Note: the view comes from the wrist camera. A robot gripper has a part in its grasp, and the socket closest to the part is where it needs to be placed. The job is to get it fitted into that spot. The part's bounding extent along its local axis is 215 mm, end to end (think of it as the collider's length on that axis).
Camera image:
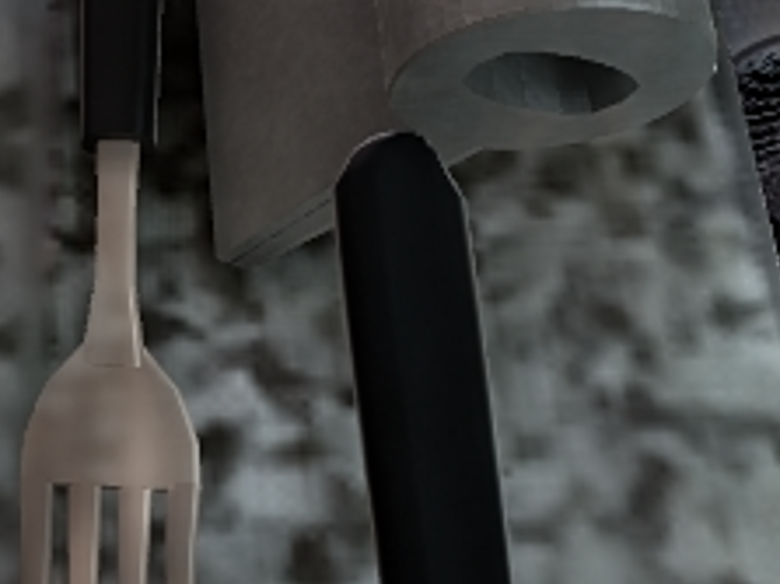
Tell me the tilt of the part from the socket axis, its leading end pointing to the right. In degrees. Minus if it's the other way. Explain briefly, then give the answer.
Leading end at [392, 147]
30 mm back along its center line: [424, 401]
If it were straight, that would be at [424, 401]
The difference has a component of 0.5 px to the left
At about 9.61 px/mm, that's 0.5 / 9.61 = 0.1 mm
Its rear end leans asin(0.1 / 30) = 0° that way
So: 0
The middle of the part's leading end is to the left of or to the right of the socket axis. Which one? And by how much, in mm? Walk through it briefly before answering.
Leading end at [392, 147], socket at [550, 83]
Gap along the axis ≈ 7.0 mm
Pushed straight in, it lands at [384, 92]
Its miss has a component of 165.3 px to the left
Scale that way ≈ 8.97 px/mm
Offset = 165.3 / 8.97 = 18.4 mm
So: left, 18.4 mm
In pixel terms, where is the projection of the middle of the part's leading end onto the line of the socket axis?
[560, 138]
